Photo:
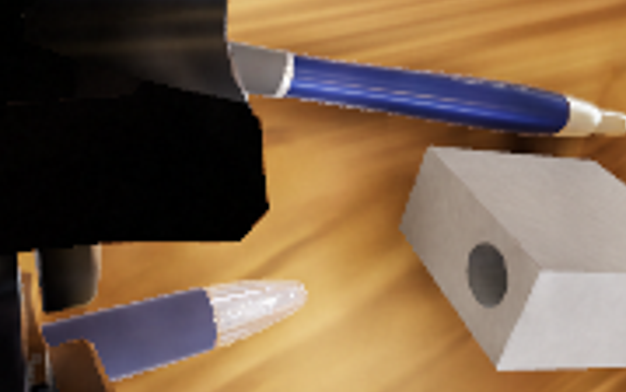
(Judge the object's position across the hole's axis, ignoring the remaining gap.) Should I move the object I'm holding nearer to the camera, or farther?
I should move it nearer.
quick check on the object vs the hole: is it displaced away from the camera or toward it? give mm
away from the camera, 9.1 mm
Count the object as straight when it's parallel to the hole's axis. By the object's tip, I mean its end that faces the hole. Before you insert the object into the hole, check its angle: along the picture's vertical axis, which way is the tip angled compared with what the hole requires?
Up
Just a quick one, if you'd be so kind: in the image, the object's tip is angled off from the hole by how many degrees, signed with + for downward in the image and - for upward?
-13°
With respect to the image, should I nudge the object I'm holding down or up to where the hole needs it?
up
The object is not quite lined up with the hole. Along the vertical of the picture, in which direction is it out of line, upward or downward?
Downward
